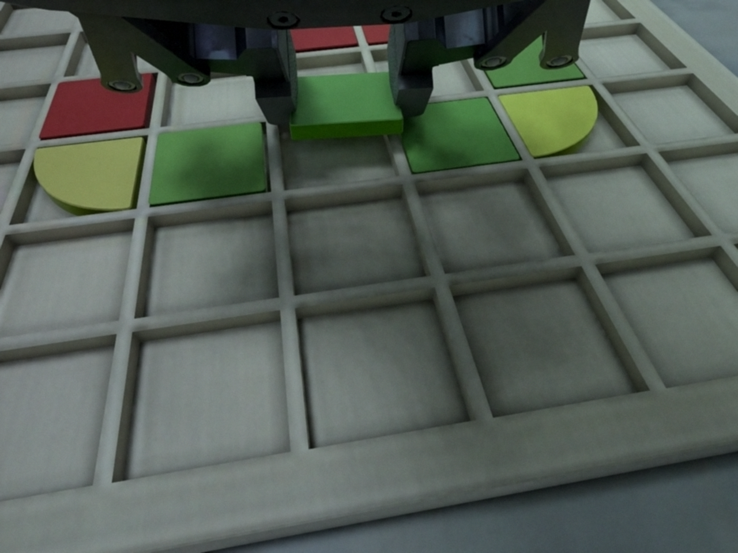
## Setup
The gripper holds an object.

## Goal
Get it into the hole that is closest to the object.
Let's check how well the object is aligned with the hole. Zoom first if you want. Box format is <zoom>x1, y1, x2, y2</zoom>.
<zoom>210, 0, 490, 280</zoom>
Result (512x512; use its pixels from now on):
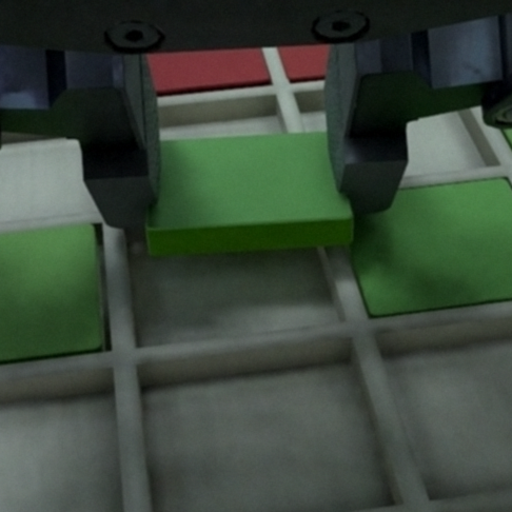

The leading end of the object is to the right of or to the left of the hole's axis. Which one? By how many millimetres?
3 mm right

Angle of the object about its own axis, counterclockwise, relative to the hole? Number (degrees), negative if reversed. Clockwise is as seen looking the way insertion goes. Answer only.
-5.4

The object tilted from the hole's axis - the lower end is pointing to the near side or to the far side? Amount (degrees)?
7.4° to the near side

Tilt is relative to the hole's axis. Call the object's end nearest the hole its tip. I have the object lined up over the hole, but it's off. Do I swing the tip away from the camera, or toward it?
Away from the camera.

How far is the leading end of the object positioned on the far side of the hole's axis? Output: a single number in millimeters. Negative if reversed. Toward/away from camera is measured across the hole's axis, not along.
9

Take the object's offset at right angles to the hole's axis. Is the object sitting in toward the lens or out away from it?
out
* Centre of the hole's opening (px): (228, 268)
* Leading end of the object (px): (247, 202)
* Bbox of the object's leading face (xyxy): [149, 155, 353, 256]
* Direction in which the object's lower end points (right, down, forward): [0.03, 0.71, 0.70]
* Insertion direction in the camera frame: [0.02, 0.61, 0.79]
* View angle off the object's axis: 63.5°
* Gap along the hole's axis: 3 mm
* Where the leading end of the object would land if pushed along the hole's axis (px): (249, 224)
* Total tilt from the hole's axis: 7.4°
